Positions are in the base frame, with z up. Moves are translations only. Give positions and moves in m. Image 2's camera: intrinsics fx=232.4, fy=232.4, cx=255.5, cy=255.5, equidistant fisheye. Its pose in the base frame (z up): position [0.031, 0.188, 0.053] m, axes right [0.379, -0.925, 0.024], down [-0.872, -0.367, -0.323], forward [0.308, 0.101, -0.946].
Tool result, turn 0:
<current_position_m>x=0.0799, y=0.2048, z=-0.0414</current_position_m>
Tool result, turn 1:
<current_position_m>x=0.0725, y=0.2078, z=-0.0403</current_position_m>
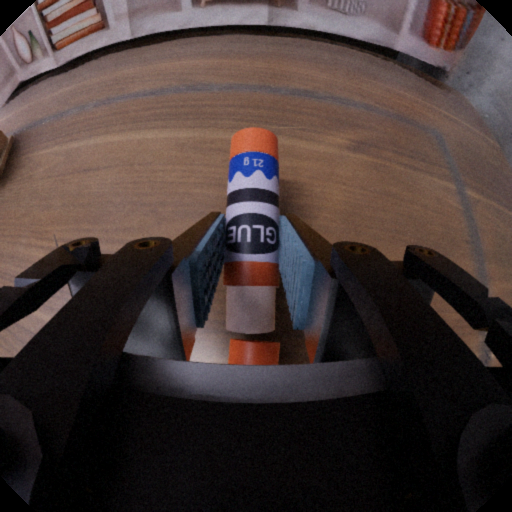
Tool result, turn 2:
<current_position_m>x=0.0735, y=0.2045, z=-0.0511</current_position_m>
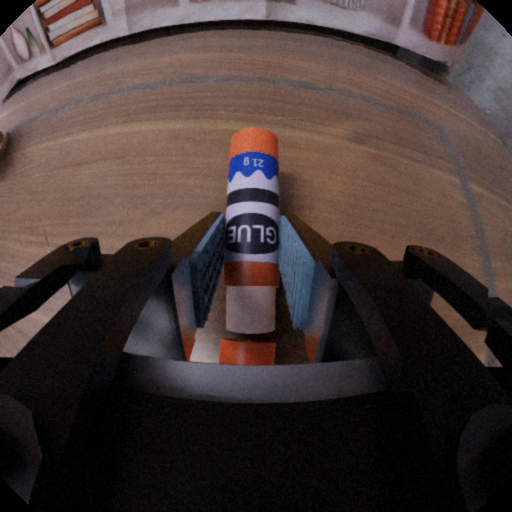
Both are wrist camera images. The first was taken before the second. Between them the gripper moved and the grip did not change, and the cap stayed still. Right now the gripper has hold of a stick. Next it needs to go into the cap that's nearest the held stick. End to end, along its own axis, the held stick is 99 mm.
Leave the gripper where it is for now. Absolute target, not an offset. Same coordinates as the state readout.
x=0.0735, y=0.2045, z=-0.0511
